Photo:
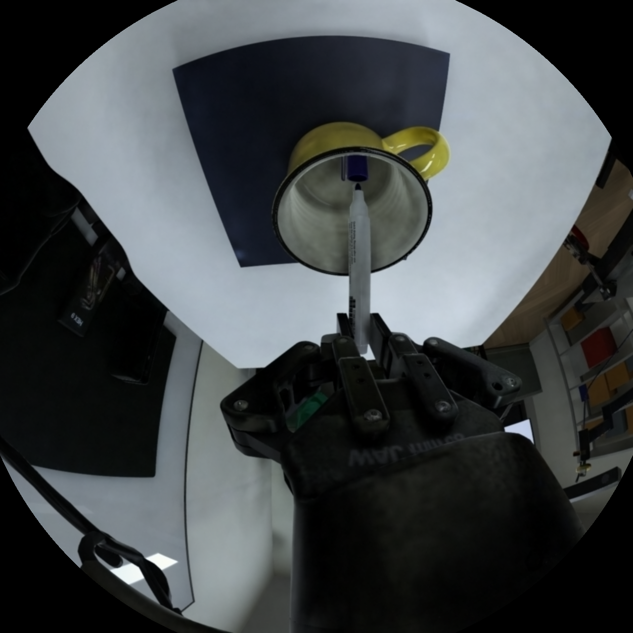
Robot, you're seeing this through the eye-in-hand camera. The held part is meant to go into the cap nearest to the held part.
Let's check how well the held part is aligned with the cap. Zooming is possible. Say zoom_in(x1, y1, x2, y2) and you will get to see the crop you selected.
zoom_in(320, 140, 420, 240)
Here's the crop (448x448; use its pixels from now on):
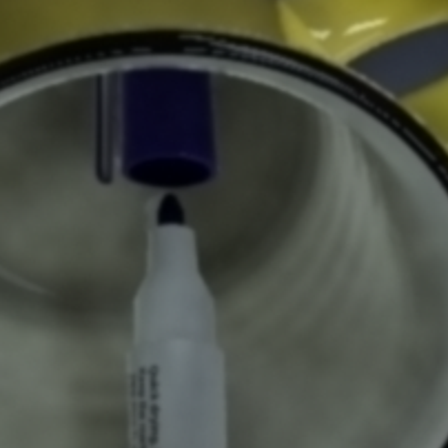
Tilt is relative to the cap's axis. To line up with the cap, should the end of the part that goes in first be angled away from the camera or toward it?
toward
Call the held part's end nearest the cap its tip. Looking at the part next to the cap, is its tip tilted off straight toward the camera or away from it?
Its tip is tilted off away from the camera.
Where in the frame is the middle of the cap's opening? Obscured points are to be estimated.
(169, 172)
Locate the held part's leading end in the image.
(169, 193)
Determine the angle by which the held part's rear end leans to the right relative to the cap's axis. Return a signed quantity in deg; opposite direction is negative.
1
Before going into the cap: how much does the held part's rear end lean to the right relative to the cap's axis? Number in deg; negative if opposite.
1
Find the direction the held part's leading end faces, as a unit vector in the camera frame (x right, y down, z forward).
[0.01, -1.00, -0.10]
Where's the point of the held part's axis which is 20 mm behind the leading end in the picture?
(174, 304)
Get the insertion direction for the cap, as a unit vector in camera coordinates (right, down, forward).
[0.00, -0.98, -0.19]
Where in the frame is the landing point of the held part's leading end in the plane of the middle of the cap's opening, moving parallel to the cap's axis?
(169, 176)
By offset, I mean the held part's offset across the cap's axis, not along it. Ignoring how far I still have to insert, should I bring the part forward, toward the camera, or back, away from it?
I should bring it forward.
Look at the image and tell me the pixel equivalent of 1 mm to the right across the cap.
6.2
